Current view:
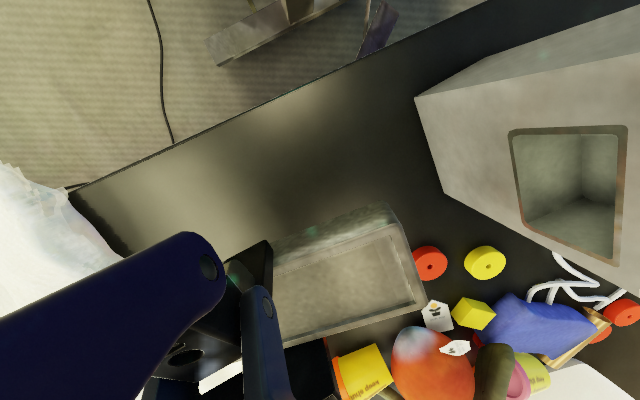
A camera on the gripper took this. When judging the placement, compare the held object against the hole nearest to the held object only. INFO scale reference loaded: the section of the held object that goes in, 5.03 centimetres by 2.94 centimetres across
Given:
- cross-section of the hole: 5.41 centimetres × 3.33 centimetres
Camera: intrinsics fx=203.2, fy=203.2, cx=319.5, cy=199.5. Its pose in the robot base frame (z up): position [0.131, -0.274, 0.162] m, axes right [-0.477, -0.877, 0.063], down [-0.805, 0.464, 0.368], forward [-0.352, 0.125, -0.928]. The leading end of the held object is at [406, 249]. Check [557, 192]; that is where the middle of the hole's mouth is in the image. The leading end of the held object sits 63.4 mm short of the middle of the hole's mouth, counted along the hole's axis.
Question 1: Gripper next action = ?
Swing the held object's rear end 8 degrees down in the image and 3 degrees toward the camera, pivoting on its leading end. Move the held object 5 mm down in the image. Then slide it straight in.

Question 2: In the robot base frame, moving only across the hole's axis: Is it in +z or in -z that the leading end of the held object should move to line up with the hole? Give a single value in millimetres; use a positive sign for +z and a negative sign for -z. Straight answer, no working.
4

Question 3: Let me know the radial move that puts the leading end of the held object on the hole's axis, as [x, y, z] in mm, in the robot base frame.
[-2.5, 0.0, 4.3]

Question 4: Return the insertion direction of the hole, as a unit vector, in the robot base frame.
[0.00, -1.00, 0.00]
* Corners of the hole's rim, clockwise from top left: [510, 129], [618, 135], [612, 264], [525, 223]
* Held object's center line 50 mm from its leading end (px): [309, 279]
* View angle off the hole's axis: 53 degrees
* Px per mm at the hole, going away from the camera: 2.1
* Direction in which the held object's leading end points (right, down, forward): [0.91, -0.36, -0.22]
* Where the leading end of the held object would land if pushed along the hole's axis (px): [545, 184]
